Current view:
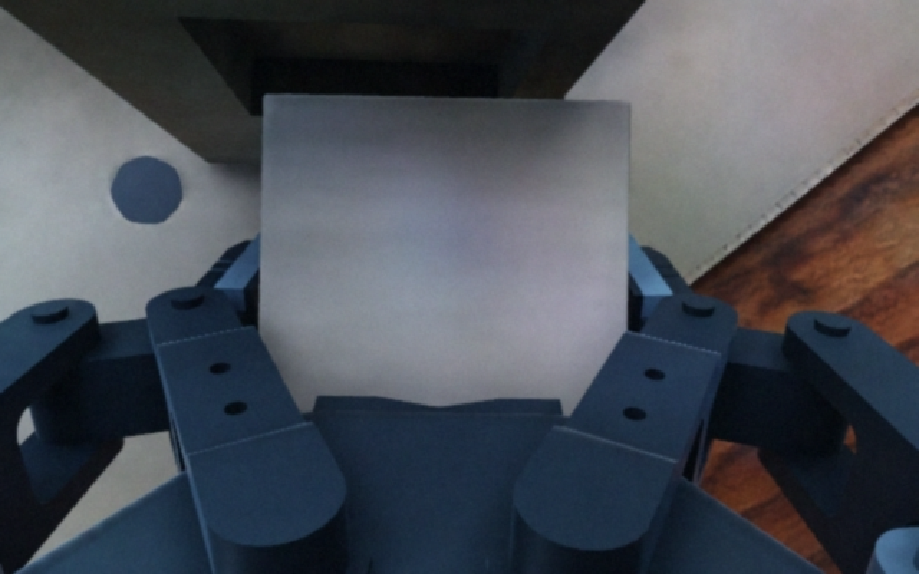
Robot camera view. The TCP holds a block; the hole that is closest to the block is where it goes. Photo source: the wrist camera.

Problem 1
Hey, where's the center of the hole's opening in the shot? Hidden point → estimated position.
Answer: [373, 81]

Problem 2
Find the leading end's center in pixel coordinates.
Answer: [449, 136]

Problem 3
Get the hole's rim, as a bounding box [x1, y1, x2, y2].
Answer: [175, 16, 552, 121]

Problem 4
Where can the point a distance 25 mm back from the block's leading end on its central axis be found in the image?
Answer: [447, 260]

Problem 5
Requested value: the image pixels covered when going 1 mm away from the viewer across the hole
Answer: 1.5

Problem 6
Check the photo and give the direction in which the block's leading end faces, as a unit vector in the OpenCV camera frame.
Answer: [0.02, -1.00, 0.00]

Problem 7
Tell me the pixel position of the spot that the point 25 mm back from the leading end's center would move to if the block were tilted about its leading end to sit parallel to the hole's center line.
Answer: [449, 260]

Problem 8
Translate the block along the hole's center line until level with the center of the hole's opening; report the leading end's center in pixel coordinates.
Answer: [449, 81]

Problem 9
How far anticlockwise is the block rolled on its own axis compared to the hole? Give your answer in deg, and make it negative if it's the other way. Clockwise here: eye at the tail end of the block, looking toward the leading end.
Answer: 5

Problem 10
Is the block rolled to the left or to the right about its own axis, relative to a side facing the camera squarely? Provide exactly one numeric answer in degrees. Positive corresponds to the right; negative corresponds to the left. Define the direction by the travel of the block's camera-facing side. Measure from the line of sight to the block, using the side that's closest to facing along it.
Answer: -1

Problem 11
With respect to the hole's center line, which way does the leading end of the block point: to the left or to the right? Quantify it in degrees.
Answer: 1 deg right
